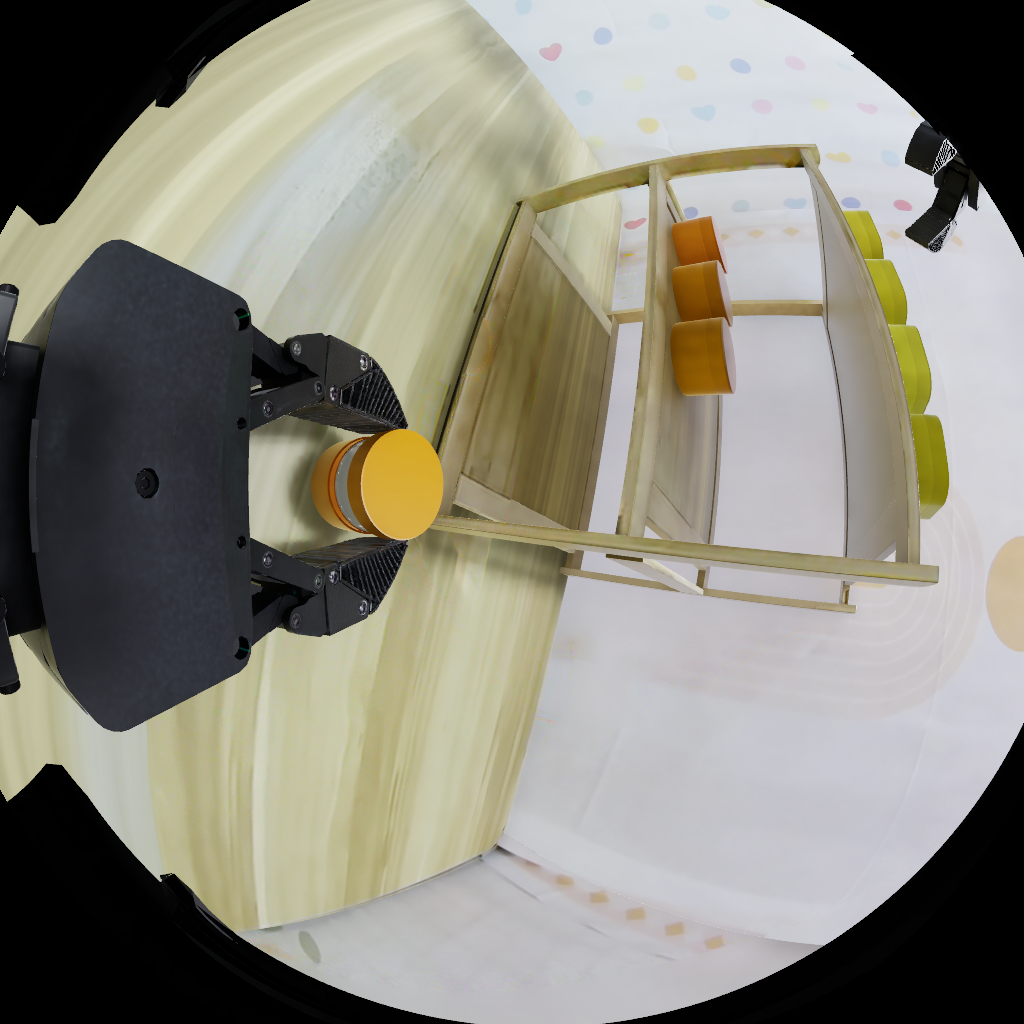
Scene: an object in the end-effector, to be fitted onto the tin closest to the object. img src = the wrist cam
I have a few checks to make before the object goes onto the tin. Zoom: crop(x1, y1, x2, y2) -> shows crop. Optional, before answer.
crop(290, 410, 480, 600)
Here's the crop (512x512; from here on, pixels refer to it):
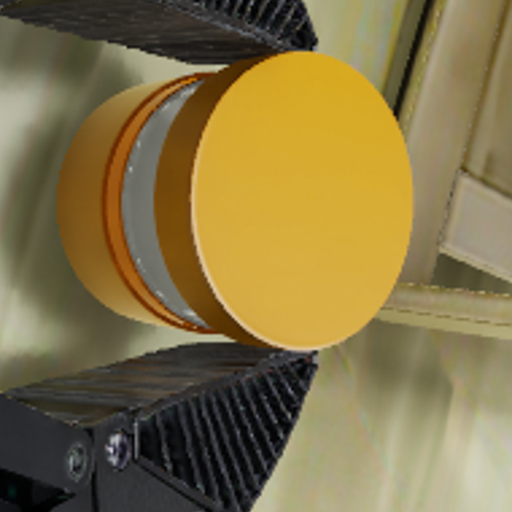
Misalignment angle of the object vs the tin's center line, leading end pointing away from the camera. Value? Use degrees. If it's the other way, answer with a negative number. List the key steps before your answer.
Leading end at x=272, y=201
10 mm back along its center line: x=309, y=201
If it were straight, that would be at x=304, y=201
The difference has a component of 4.6 px farther from the camera
At about 4.65 px/mm, that's 4.6 / 4.65 = 1.0 mm
Its back end leans asin(1.0 / 10) = 6° that way, so its leading end points closer to the camera
Answer: -6
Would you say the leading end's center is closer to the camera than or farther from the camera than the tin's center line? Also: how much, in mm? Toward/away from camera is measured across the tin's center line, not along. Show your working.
Leading end at x=272, y=201, tin at x=234, y=202
Gap along the axis ≈ 16.5 mm
Pushed straight on, it lands at x=225, y=201
Its miss has a component of 9.2 px closer to the camera
Scale that way ≈ 4.36 px/mm
Offset = 9.2 / 4.36 = 2.1 mm
Answer: closer, 2.1 mm
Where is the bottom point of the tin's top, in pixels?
x=235, y=333
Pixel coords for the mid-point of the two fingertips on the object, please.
x=259, y=202
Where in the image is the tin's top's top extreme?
x=237, y=72
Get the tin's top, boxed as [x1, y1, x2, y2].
[119, 74, 336, 332]
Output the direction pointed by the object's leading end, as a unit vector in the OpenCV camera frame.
[-0.84, -0.03, 0.55]
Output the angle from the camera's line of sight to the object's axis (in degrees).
40°
